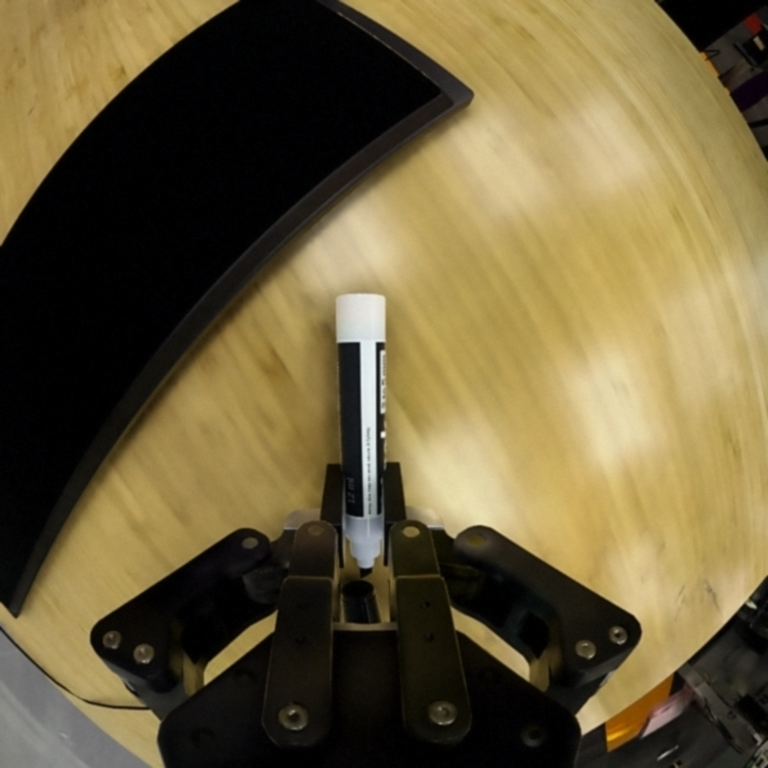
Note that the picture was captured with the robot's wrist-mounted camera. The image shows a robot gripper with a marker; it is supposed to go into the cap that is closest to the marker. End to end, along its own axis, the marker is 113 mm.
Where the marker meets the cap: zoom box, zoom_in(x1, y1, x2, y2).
zoom_in(300, 500, 430, 630)
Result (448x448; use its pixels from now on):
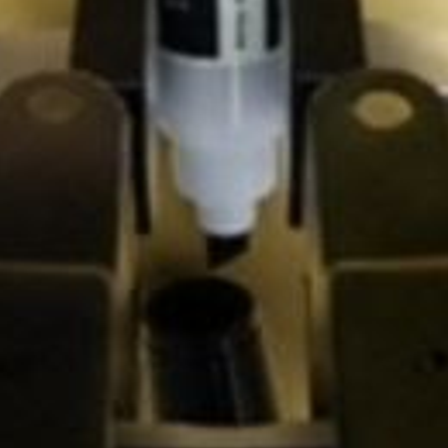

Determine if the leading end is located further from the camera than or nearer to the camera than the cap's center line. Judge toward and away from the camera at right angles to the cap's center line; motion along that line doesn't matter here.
nearer

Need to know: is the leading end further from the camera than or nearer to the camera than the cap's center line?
nearer

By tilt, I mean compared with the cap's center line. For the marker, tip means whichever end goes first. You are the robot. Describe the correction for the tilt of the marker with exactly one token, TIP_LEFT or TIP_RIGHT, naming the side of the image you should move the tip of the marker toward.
TIP_RIGHT
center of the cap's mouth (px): [197, 306]
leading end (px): [221, 266]
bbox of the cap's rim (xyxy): [148, 278, 247, 336]
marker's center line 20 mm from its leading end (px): [216, 128]
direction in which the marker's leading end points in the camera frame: [0.01, 1.00, 0.09]
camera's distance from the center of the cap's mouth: 17.6 cm
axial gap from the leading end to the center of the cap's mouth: 10.1 mm
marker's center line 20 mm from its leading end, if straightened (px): [201, 129]
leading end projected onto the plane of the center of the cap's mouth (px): [230, 328]
